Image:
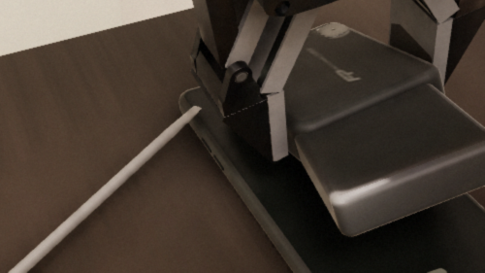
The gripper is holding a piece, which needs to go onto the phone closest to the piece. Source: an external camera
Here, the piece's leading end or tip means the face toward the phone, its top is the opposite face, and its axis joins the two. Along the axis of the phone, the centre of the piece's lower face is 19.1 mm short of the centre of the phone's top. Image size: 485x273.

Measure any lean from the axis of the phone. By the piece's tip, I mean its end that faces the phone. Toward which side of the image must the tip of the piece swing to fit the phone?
Left
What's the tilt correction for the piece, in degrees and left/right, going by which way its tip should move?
14° left
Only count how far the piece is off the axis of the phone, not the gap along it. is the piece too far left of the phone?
no
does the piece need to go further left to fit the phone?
yes
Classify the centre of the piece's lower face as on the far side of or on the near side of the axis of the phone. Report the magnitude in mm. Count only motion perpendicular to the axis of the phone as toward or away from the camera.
3 mm to the near side
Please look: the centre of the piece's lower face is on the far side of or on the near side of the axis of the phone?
Near side
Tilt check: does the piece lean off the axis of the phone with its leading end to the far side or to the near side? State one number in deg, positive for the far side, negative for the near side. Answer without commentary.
-8
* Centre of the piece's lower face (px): (353, 126)
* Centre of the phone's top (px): (328, 161)
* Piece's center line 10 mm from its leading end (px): (346, 102)
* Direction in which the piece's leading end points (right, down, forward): [0.33, 0.89, 0.32]
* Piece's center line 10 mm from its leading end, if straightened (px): (353, 103)
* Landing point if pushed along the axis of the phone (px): (352, 167)
